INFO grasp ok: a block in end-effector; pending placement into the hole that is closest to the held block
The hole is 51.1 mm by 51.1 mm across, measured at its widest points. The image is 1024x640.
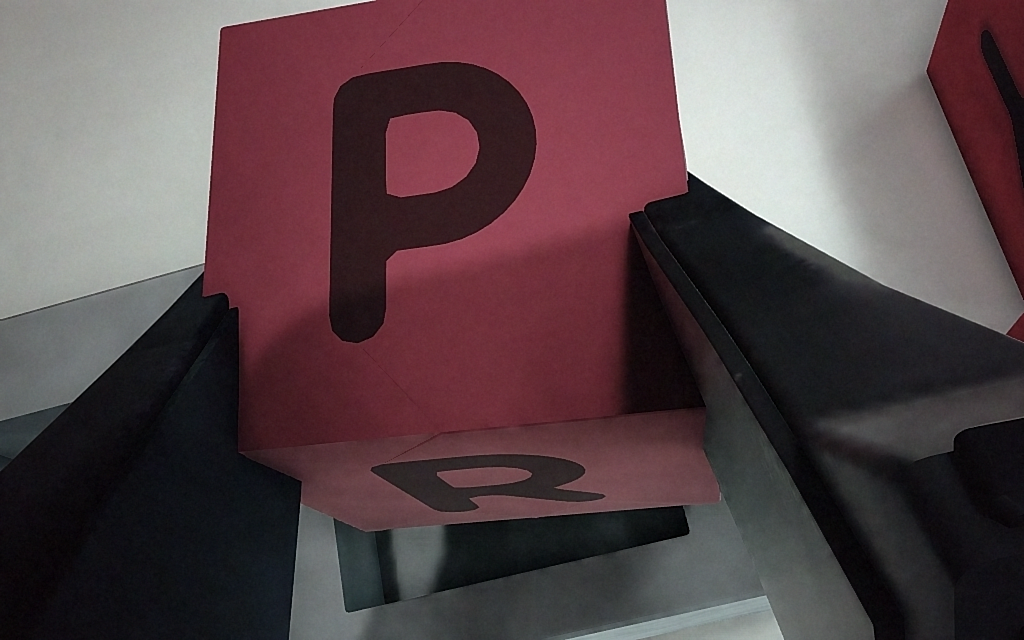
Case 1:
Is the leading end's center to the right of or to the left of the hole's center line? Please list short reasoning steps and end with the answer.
Leading end at (527, 346), hole at (482, 406)
Gap along the axis ≈ 8.9 mm
Pushed straight in, it lands at (538, 365)
Its miss has a component of 56.1 px to the right
Scale that way ≈ 6.45 px/mm
Offset = 56.1 / 6.45 = 8.7 mm
=> Right
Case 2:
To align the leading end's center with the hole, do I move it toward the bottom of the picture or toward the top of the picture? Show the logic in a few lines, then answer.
Leading end at (527, 346), hole at (482, 406)
Gap along the axis ≈ 8.9 mm
Pushed straight in, it lands at (538, 365)
Its miss has a component of 37.7 px toward the top of the picture
Scale that way ≈ 6.32 px/mm
Offset = 37.7 / 6.32 = 6.0 mm
=> Down
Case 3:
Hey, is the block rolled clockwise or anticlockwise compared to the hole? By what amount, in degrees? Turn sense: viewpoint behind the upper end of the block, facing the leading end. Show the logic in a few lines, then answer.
Across its leading end, its midline runs from (364, 365) to (700, 327)
Matched to the hole, that would run from (366, 388) to (695, 303)
So it's rolled about 9° clockwise
=> 9° clockwise
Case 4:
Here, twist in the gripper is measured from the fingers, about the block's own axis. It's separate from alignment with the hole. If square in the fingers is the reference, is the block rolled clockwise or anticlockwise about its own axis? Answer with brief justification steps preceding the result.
Across its leading end, its midline runs from (364, 365) to (700, 327)
Square in the fingers, that would run from (365, 385) to (696, 306)
So it's rolled about 8° clockwise
=> Clockwise
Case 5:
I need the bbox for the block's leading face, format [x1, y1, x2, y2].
[363, 172, 721, 532]
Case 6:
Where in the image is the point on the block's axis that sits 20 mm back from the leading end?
(498, 297)
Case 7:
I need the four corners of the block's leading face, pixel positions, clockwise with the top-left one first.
(365, 215), (681, 172), (721, 503), (363, 532)
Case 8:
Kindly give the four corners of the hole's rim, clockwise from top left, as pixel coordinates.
(305, 297), (607, 216), (690, 534), (345, 613)
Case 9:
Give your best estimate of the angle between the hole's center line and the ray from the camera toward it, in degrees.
20
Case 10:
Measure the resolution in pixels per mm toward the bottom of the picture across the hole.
6.4
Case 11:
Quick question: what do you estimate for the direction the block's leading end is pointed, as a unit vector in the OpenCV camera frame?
[0.20, 0.34, 0.92]
